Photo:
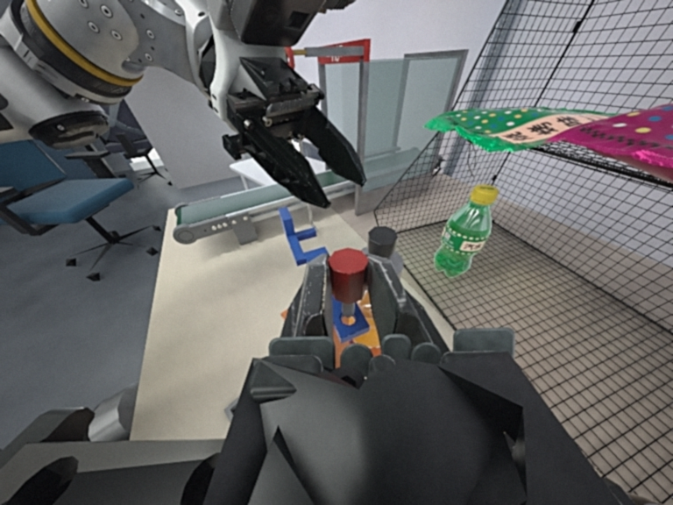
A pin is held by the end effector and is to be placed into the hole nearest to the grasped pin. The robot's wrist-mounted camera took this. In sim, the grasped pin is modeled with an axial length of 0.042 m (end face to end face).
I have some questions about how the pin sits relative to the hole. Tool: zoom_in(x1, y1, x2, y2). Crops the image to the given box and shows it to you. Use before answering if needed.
zoom_in(300, 240, 400, 340)
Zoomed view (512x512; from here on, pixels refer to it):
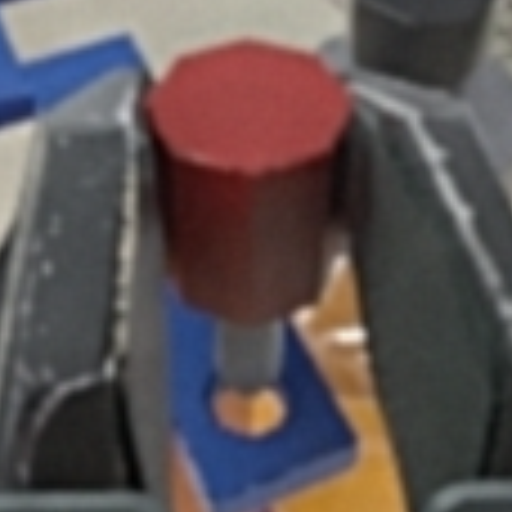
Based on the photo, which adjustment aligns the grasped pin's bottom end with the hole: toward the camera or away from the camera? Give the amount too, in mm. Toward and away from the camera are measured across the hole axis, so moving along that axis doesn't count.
0 mm
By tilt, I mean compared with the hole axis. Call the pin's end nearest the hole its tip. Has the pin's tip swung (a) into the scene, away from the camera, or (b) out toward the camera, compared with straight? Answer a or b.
b
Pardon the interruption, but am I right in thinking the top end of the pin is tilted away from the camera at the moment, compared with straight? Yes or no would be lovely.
Yes
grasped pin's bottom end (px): [247, 384]
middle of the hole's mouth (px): [249, 394]
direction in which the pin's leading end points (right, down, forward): [0.03, 0.78, 0.62]
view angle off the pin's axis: 34°
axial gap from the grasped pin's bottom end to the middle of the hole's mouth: 2 mm
